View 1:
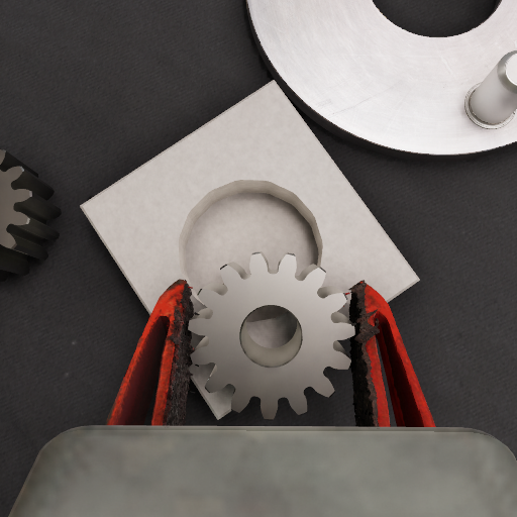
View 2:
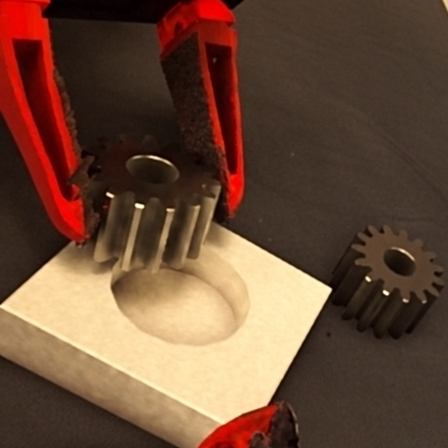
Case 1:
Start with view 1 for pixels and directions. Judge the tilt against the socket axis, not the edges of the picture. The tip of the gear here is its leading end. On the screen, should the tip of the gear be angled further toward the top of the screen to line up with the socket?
No
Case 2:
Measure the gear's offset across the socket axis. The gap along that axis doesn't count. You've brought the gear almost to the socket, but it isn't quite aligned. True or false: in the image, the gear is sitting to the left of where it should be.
False
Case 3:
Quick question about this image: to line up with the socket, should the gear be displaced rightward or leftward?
It should be displaced leftward.
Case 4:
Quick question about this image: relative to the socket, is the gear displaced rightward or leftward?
It's displaced rightward.
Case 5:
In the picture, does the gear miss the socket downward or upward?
It misses downward in the picture.
